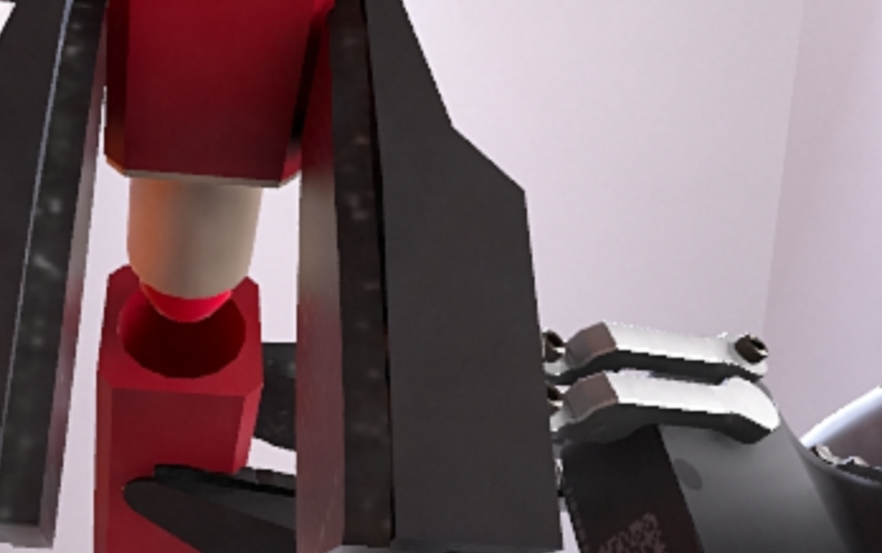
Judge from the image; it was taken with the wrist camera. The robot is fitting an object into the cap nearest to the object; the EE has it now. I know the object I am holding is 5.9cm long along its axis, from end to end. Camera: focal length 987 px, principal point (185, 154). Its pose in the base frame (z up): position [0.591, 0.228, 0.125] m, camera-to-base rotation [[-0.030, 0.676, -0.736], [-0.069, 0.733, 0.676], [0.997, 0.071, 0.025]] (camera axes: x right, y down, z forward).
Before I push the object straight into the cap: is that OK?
Not yet. Shift the object 1.9 mm to the near side. Then slide it straight in.
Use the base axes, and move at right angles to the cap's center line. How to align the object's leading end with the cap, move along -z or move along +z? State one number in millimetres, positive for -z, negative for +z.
0.0
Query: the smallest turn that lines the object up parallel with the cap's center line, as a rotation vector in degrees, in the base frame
[0, 0, 1]
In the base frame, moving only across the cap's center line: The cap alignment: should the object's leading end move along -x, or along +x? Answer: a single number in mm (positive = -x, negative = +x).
-1.9
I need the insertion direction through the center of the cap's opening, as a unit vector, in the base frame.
[0.05, 1.00, 0.00]
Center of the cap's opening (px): (181, 326)
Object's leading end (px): (183, 303)
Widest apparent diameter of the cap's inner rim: 128 px
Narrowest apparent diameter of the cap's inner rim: 99 px
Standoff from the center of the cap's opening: 2.4 mm
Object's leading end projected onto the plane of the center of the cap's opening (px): (182, 315)
